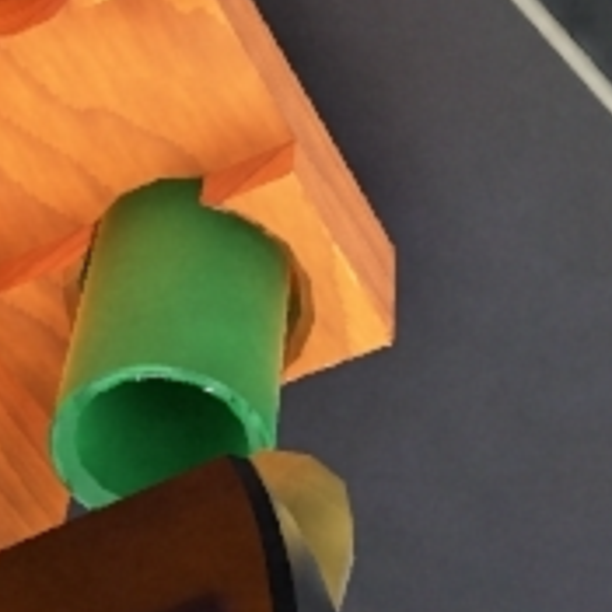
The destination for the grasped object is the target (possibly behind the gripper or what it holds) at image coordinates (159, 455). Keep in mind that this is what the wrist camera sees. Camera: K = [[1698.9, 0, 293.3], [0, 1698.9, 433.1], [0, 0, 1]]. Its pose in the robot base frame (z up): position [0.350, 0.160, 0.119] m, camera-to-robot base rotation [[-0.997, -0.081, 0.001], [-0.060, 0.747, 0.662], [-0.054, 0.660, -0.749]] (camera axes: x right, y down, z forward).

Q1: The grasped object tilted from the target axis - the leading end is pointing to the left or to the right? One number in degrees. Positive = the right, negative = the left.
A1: 9.9

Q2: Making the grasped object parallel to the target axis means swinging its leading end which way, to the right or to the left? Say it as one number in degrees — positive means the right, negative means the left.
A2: -9.9

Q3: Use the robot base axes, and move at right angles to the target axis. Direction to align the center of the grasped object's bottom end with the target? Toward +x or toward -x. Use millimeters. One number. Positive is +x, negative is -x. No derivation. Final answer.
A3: 10.6

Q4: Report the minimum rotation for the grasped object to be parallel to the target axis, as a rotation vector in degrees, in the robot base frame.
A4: [7, -10, 0]

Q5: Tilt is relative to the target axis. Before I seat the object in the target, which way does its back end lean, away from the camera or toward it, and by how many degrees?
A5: Away from the camera, by 8.1 degrees.

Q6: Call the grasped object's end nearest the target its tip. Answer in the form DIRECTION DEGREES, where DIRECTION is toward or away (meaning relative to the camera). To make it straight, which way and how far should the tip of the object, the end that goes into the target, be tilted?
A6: away 8.1

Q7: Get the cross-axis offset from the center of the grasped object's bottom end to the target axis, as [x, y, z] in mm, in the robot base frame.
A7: [10.6, 6.3, 0.0]

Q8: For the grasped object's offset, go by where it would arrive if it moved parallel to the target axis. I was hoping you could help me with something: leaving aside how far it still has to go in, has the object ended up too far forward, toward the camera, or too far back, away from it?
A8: forward

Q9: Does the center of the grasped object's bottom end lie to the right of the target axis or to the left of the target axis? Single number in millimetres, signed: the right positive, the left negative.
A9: 10.2

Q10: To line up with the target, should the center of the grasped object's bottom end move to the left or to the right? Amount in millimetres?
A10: left, 10.2 mm

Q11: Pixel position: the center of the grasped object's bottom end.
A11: [291, 486]

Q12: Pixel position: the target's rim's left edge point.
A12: [63, 443]

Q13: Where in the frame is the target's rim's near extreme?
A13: [166, 381]

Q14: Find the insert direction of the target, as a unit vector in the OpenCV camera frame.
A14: [0.05, -0.66, 0.75]

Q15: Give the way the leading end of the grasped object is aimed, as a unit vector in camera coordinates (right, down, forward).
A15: [0.24, -0.72, 0.65]

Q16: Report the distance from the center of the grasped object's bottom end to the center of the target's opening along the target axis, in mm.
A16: 9.0 mm

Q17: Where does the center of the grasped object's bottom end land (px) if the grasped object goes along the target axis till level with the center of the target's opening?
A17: [297, 406]
